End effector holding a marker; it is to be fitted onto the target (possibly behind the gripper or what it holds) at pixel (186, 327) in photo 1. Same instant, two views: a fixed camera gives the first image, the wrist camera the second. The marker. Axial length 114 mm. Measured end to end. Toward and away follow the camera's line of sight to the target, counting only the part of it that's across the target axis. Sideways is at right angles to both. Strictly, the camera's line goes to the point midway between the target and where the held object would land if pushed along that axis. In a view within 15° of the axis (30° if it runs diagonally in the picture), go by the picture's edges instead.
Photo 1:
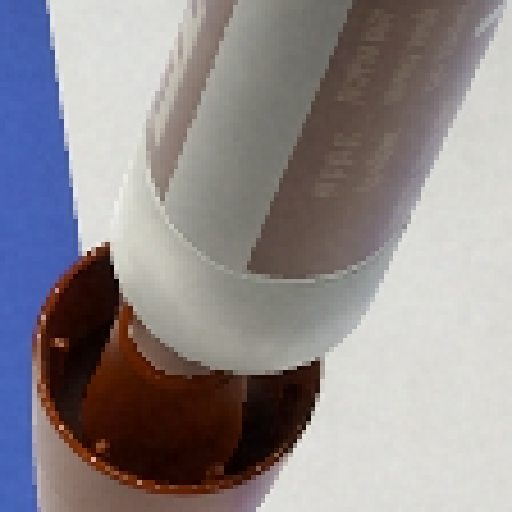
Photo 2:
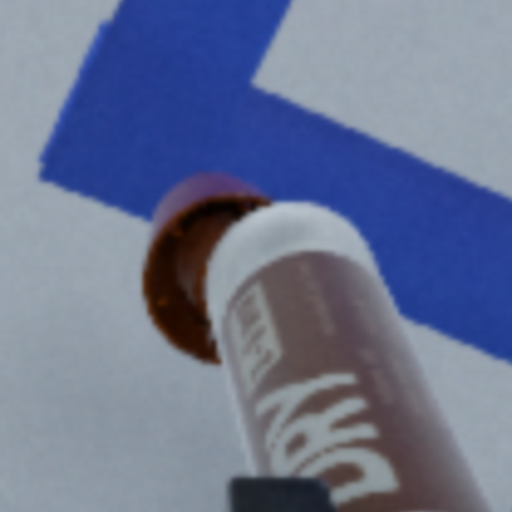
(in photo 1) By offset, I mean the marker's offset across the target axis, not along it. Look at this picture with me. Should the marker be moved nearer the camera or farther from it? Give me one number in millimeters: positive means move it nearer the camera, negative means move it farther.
+5 mm

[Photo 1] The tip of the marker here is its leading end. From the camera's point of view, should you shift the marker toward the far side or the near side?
The near side

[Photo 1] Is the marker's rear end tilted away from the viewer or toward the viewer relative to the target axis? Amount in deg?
Toward, 3°

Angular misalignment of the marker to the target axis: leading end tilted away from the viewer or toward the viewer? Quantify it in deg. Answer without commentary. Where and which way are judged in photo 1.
Away, 3°

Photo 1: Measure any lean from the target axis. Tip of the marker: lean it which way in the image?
Right

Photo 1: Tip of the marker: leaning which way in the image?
Left
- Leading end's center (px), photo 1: (245, 247)
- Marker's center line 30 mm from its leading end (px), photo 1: (318, 68)
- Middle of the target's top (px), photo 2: (235, 292)
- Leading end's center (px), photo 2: (289, 283)
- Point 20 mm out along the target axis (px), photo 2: (255, 343)
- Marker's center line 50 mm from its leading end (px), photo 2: (354, 463)
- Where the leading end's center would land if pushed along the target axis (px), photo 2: (285, 275)
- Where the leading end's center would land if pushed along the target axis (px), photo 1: (239, 268)
